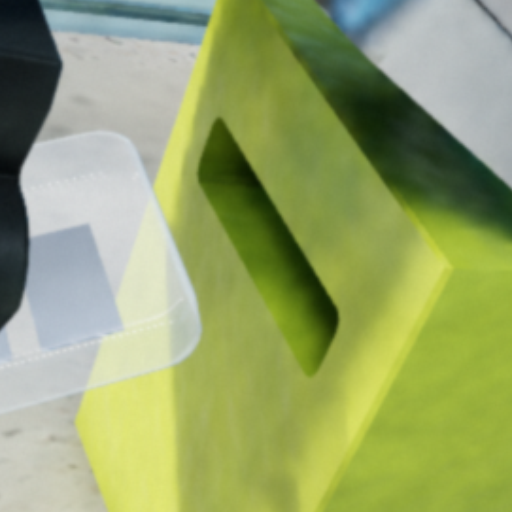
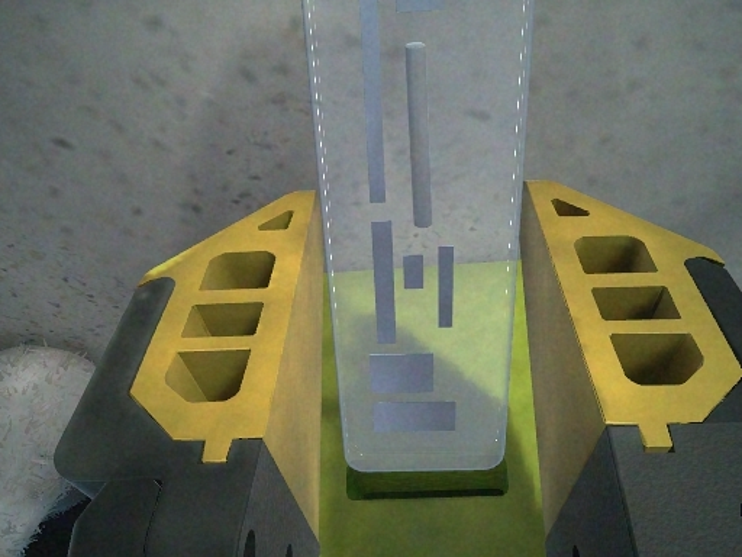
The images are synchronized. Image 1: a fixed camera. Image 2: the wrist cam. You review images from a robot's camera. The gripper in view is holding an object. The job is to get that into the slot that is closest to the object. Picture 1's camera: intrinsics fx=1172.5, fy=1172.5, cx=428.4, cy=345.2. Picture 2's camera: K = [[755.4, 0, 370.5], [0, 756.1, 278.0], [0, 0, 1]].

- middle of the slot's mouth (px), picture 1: [261, 239]
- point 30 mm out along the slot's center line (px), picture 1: [13, 228]
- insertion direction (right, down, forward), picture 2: [0.13, 0.53, 0.84]
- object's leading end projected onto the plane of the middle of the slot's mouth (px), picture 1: [260, 235]
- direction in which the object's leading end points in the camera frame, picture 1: [0.92, -0.27, 0.28]
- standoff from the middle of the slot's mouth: 12.2 mm
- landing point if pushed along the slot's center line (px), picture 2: [427, 478]
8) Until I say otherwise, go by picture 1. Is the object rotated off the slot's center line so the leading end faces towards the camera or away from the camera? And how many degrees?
18.5 degrees towards
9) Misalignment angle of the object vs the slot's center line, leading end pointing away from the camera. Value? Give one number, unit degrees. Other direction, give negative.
-18.5
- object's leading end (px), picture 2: [424, 462]
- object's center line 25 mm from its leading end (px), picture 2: [422, 381]
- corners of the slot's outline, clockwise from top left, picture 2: [346, 460], [505, 454], [509, 495], [345, 500]
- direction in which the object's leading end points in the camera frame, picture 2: [0.05, 0.84, 0.54]
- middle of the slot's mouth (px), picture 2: [425, 477]
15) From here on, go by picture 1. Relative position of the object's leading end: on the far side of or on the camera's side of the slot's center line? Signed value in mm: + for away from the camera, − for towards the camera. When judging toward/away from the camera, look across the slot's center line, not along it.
0.1
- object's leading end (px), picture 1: [168, 231]
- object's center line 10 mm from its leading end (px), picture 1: [81, 252]
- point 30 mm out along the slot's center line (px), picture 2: [416, 434]
